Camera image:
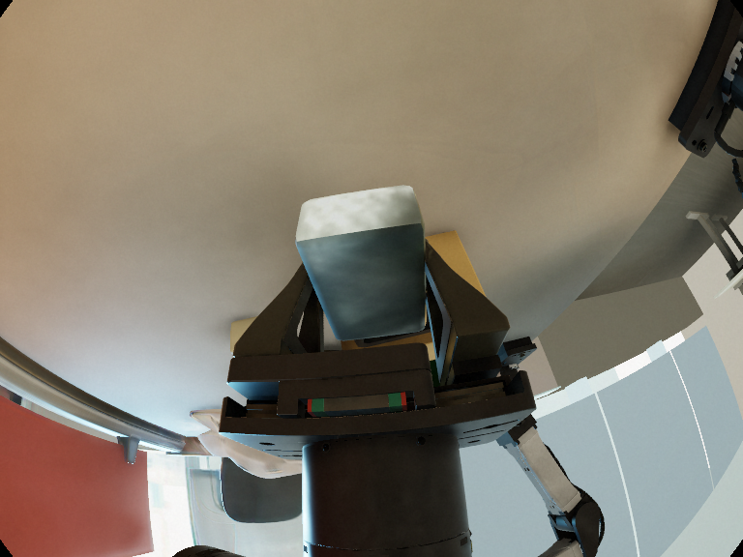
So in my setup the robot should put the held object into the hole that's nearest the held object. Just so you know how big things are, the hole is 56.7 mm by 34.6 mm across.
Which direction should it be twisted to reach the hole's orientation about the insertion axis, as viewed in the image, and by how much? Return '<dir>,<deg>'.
counterclockwise,7
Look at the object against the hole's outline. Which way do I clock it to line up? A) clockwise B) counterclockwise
B
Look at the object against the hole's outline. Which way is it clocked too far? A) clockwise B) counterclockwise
A
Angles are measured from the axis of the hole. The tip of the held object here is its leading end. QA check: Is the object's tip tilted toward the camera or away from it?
The tip is tilted 8° toward the camera.
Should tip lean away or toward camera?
away
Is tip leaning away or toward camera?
toward
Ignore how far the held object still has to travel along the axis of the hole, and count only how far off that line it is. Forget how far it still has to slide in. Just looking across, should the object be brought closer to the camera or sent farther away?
farther away
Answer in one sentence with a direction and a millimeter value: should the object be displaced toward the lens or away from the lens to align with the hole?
It should be displaced 9.6 mm away from the lens.
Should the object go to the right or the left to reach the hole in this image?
The right
